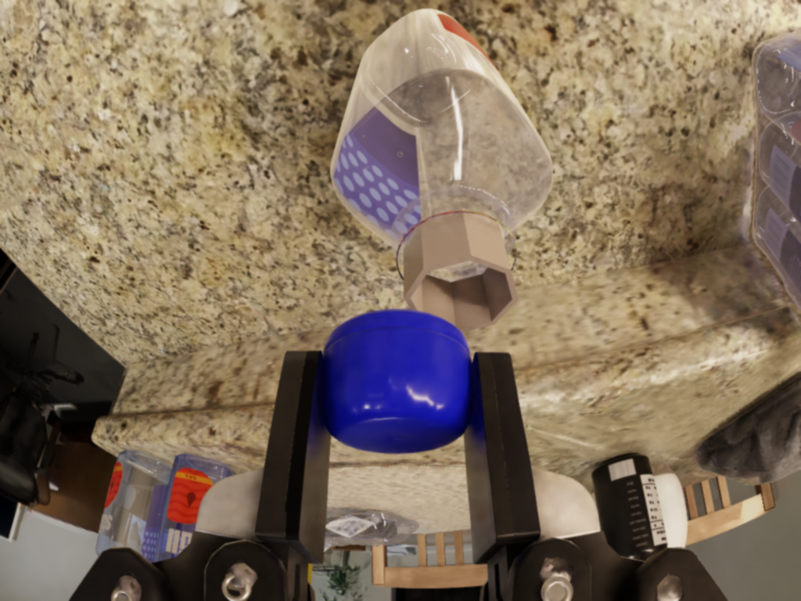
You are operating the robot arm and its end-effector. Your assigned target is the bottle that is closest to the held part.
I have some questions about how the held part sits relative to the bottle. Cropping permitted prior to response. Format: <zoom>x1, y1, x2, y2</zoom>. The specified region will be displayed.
<zoom>180, 140, 620, 580</zoom>
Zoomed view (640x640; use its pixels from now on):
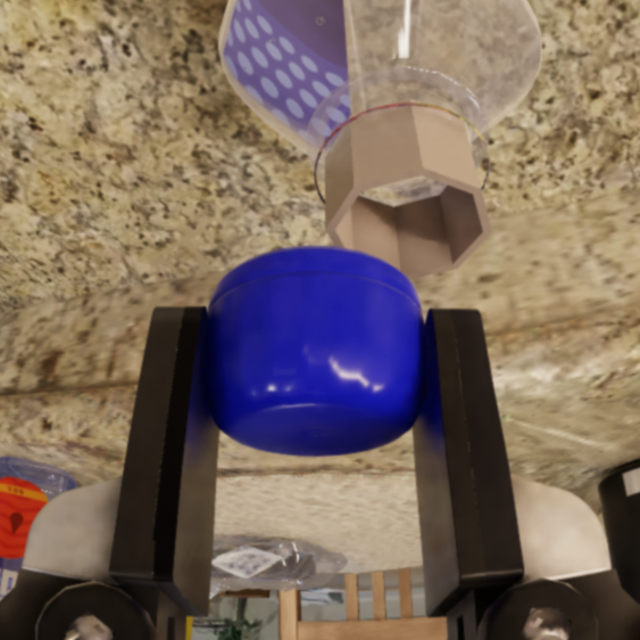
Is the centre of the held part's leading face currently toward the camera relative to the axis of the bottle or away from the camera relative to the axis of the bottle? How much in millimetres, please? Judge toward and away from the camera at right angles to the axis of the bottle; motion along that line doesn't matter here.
Away, 3.1 mm
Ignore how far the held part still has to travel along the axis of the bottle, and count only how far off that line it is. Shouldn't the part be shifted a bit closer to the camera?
Yes
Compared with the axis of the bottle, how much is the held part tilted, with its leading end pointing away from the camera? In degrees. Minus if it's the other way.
-4
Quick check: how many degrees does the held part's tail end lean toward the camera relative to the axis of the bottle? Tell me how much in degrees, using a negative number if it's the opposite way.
-4
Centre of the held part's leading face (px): (314, 302)
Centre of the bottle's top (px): (410, 230)
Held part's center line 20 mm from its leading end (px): (315, 429)
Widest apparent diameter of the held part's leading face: 206 px
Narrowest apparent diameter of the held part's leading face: 106 px
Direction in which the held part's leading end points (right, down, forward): [-0.01, -0.80, 0.60]
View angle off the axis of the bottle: 49 deg
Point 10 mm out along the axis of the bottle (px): (417, 282)
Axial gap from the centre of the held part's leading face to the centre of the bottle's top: 10.4 mm
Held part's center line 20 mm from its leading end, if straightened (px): (313, 425)
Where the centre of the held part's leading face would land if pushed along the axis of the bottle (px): (315, 249)
